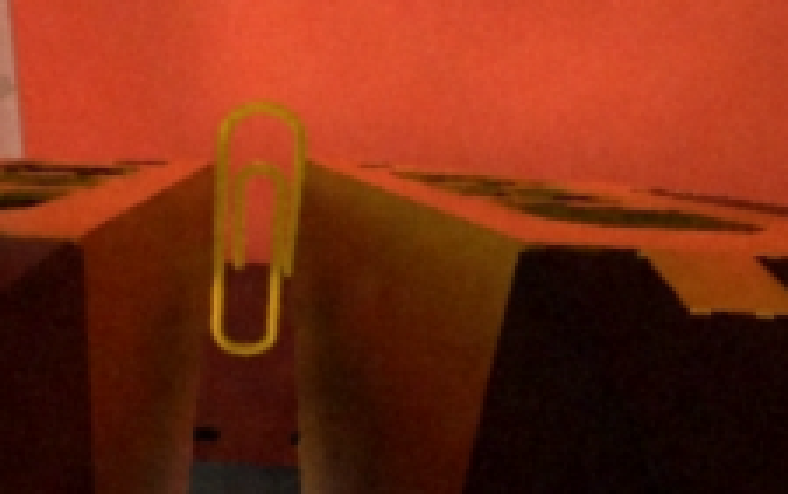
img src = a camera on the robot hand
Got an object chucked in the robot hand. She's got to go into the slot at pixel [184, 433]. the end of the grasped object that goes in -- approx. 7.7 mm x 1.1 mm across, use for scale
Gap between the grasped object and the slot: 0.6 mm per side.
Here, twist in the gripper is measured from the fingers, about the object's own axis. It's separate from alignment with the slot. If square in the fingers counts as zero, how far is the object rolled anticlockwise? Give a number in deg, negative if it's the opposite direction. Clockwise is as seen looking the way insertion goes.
-2

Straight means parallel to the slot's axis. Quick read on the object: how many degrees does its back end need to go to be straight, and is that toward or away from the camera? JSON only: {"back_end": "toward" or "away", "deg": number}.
{"back_end": "away", "deg": 10}

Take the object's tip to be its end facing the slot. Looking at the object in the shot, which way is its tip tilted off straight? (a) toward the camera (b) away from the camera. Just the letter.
b

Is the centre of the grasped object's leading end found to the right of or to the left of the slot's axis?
right

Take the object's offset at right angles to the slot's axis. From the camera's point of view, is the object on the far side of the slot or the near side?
The far side

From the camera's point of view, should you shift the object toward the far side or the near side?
The near side

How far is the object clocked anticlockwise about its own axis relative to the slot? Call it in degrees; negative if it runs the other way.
-1

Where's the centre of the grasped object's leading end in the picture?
(243, 353)

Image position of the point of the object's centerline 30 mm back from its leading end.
(253, 144)

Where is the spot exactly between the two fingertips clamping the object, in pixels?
(257, 225)

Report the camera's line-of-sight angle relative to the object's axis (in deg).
43°

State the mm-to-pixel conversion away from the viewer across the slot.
5.6

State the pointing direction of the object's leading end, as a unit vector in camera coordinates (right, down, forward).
[-0.02, 0.80, 0.60]

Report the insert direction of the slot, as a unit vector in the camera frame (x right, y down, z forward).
[-0.01, 0.89, 0.45]

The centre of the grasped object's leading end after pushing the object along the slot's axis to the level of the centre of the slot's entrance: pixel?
(241, 422)

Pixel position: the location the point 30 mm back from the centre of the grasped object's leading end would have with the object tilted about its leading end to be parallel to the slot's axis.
(249, 121)
